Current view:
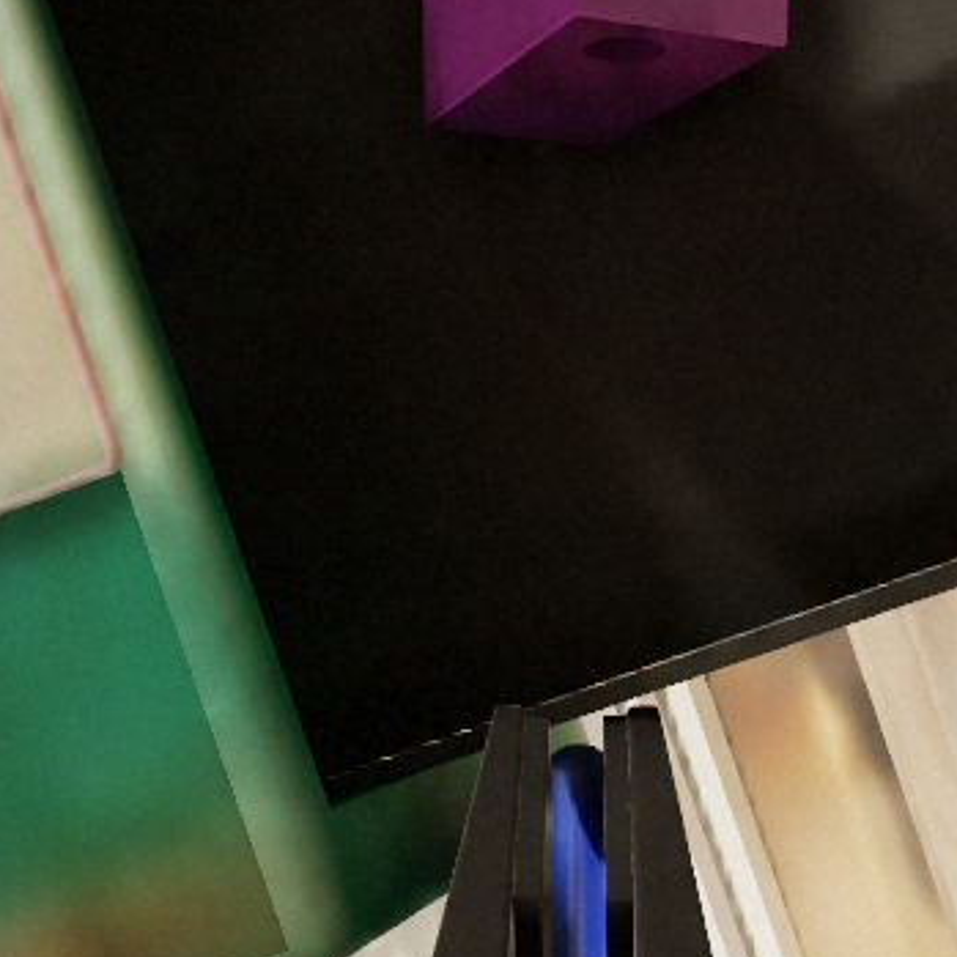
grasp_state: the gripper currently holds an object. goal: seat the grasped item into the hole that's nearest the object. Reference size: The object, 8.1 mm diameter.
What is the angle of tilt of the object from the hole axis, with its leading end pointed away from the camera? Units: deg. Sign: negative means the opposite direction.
-3
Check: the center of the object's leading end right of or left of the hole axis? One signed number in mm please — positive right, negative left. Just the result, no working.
-6
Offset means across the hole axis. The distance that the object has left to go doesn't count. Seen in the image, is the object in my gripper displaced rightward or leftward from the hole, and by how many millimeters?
Leftward, 6 mm
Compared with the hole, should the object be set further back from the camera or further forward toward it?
Further forward
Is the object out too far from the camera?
Yes
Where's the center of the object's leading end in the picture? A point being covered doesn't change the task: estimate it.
[579, 746]
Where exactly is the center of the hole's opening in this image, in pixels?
[624, 50]
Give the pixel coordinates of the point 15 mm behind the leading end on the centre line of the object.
[578, 855]
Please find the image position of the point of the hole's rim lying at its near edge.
[625, 37]
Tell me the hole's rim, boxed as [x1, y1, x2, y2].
[582, 37, 666, 62]
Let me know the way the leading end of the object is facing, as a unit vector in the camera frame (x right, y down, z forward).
[0.02, -0.99, -0.16]
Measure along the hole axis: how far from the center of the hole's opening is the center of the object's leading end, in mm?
88 mm
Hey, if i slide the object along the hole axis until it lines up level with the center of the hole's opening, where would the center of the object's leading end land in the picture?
[580, 58]
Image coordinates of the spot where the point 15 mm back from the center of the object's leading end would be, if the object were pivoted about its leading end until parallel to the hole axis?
[579, 857]
